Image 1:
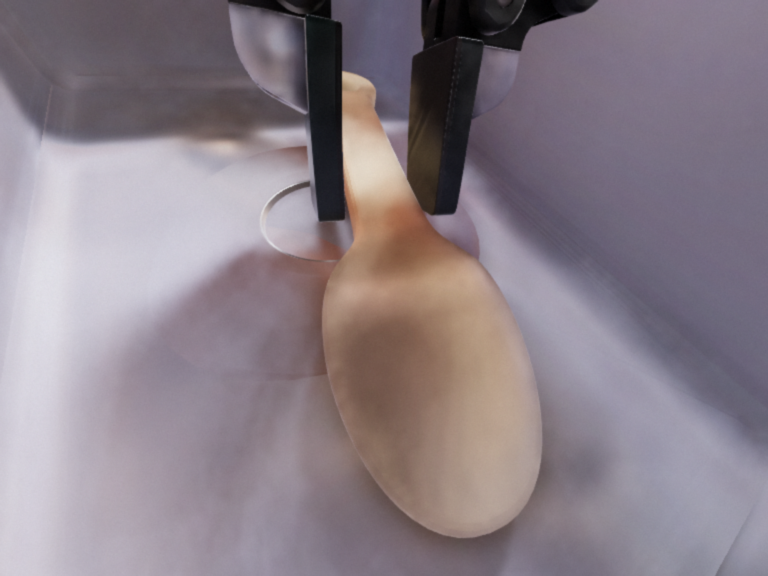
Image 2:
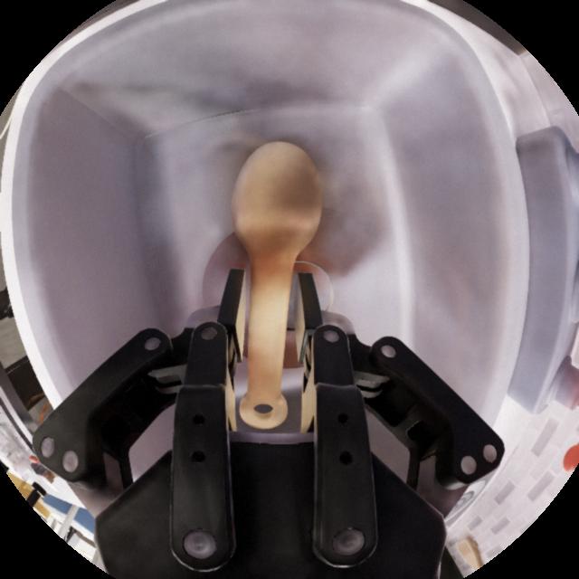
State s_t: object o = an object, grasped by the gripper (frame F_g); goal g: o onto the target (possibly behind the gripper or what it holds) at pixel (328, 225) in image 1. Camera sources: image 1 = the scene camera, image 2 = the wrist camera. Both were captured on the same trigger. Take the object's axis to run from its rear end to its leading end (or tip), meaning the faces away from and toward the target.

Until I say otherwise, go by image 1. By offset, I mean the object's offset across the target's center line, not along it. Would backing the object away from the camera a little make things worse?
Yes
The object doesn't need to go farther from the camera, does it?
No, it doesn't.
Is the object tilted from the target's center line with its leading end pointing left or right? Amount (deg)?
0°
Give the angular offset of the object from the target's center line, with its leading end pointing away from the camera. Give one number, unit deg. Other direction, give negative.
0
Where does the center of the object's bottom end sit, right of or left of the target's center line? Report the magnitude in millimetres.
right, 15.3 mm
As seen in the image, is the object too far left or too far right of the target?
Too far right
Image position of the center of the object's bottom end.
(381, 203)
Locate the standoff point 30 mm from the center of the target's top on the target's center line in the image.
(327, 115)
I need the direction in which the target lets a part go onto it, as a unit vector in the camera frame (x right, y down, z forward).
[-0.16, 0.57, 0.81]
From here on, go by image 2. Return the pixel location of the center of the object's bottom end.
(264, 298)
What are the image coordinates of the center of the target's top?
(299, 287)
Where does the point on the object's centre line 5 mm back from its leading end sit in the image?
(264, 301)
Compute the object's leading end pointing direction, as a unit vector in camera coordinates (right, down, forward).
[-0.10, -0.19, 0.98]
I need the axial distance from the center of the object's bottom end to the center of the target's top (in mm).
2.3 mm
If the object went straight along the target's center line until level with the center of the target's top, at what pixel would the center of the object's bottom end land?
(264, 297)
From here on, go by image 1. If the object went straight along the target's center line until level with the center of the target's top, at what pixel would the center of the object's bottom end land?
(380, 208)
